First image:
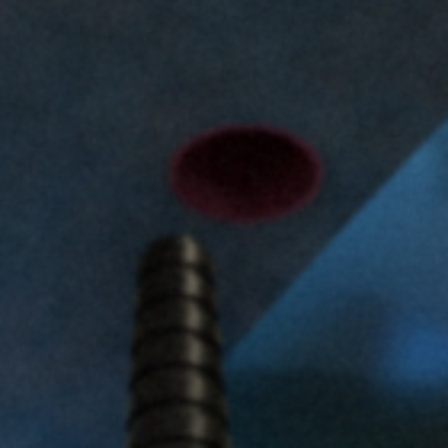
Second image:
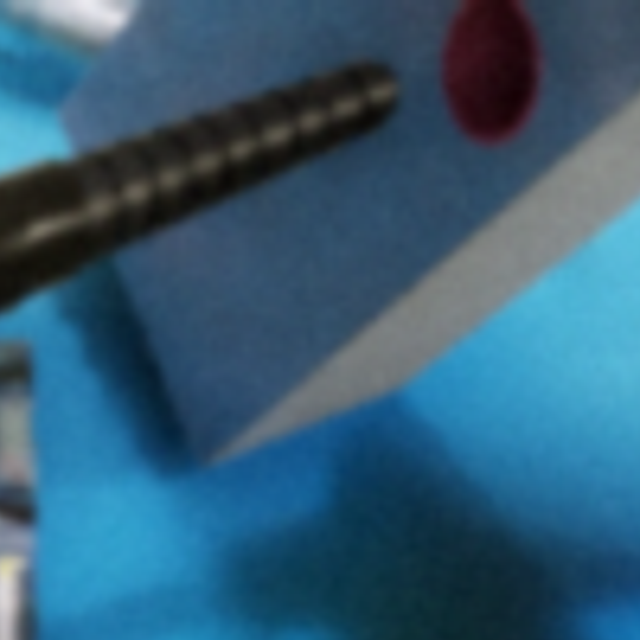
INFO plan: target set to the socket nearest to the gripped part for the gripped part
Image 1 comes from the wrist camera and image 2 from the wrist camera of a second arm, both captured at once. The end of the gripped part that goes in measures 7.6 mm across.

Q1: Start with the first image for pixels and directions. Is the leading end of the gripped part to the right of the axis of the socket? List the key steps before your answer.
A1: Leading end at [174, 252], socket at [245, 174]
Gap along the axis ≈ 6.4 mm
Pushed straight in, it lands at [174, 203]
Its miss has a component of 71.3 px left
Scale that way ≈ 11.72 px/mm
Offset = 71.3 / 11.72 = 6.1 mm
Final answer: no
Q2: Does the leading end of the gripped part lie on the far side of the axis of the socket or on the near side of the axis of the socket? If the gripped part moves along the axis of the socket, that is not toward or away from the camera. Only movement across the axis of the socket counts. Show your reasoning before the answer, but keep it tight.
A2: The first image: leading end at [174, 252], socket at [245, 174]
The second image: leading end at [381, 90], socket at [490, 69]
Let g be the gap along the axis, d the offset away from the first image's camera, and s the offset to the right in the first image
s ≈ -6.1 mm
In the first image it looks 7.0 mm out along the axis: 0.7 g + 0.71 d + 0.02 s = 7.0
In the second image it looks -1.7 mm across the axis (down is positive): 0.71 d + 0.7 s = -1.7
Solving: g = 6.5 mm, d = 3.6 mm
Final answer: far side
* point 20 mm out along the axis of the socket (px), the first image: [250, 339]
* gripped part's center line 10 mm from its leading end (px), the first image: [176, 335]
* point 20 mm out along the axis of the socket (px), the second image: [309, 138]
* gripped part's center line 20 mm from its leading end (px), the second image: [204, 161]
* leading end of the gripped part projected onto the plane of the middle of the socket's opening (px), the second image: [437, 69]
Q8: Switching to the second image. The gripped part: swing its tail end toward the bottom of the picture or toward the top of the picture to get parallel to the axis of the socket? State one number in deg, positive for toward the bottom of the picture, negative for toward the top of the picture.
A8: -1
